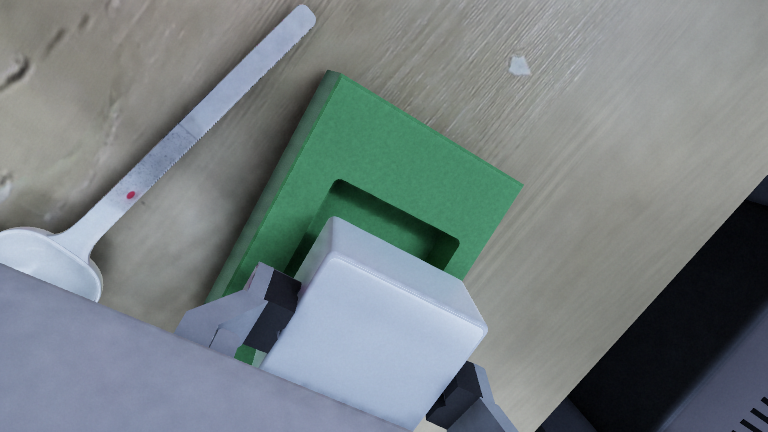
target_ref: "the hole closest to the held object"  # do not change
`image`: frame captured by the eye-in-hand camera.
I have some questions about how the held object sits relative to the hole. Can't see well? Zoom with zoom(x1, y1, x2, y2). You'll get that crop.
zoom(190, 72, 550, 432)
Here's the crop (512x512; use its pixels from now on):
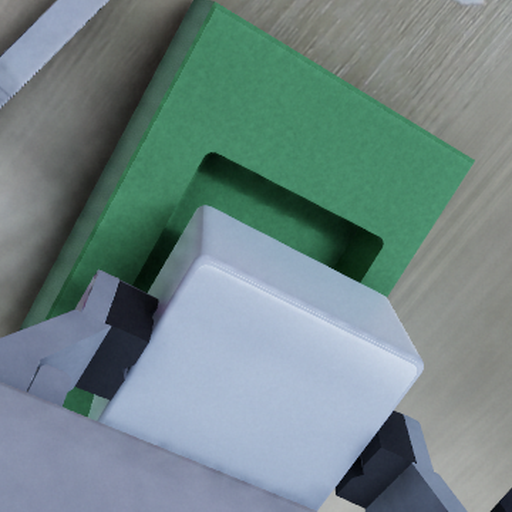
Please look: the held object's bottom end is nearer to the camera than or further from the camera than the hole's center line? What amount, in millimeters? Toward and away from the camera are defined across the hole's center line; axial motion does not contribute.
6.7 mm further
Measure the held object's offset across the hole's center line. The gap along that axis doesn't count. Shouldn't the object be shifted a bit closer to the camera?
Yes
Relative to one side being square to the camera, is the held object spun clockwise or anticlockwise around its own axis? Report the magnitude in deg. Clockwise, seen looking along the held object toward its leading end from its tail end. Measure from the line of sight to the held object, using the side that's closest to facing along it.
35 degrees clockwise
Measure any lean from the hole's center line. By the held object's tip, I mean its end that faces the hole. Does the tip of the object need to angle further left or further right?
Further left
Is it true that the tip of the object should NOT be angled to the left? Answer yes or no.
no
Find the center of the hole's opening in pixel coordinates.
(249, 286)
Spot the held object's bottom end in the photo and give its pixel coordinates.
(244, 338)
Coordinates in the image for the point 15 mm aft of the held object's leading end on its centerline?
(247, 373)
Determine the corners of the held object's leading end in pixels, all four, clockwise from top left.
(201, 200), (392, 299), (280, 455), (96, 378)
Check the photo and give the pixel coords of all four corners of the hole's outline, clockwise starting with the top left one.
(208, 148), (387, 240), (284, 402), (104, 335)
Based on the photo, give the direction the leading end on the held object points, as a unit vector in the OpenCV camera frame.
[-0.10, -0.35, 0.93]
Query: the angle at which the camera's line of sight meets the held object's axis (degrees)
32
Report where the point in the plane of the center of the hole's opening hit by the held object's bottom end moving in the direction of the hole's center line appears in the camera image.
(236, 315)
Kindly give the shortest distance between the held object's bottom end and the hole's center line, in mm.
9.2
